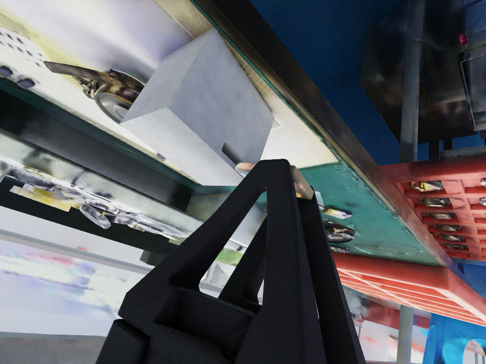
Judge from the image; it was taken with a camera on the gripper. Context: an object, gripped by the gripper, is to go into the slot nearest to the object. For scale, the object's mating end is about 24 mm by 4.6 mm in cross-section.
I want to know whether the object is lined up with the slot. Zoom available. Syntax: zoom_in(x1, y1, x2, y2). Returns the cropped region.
zoom_in(170, 90, 330, 250)
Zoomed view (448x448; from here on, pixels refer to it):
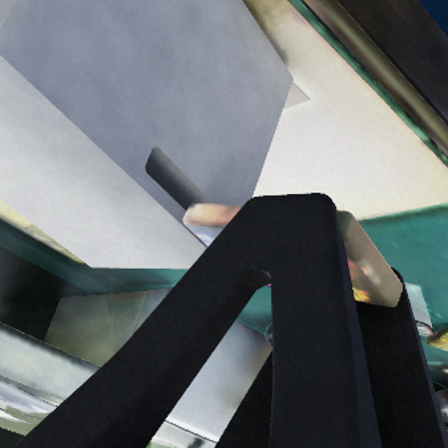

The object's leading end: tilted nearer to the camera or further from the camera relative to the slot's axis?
Further

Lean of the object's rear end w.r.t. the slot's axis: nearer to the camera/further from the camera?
Nearer

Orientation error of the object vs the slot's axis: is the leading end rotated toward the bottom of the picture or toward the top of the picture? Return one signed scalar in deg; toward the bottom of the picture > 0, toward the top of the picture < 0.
-5

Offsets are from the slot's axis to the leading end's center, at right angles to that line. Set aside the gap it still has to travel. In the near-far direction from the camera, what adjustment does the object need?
Move it nearer the camera.

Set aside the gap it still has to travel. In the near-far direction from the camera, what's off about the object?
It's too far from the camera.

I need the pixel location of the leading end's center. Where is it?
[218, 245]

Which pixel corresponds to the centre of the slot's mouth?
[187, 195]

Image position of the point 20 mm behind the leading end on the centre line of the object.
[305, 254]

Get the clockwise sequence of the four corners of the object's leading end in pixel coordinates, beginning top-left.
[189, 200], [253, 265], [245, 284], [178, 221]

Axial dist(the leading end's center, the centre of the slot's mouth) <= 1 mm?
No

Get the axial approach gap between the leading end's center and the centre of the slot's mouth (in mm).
6.2

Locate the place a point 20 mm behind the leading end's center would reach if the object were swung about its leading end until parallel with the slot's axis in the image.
[309, 243]

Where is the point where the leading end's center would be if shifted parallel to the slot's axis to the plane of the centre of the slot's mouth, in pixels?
[194, 245]

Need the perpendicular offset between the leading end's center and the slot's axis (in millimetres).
10.0
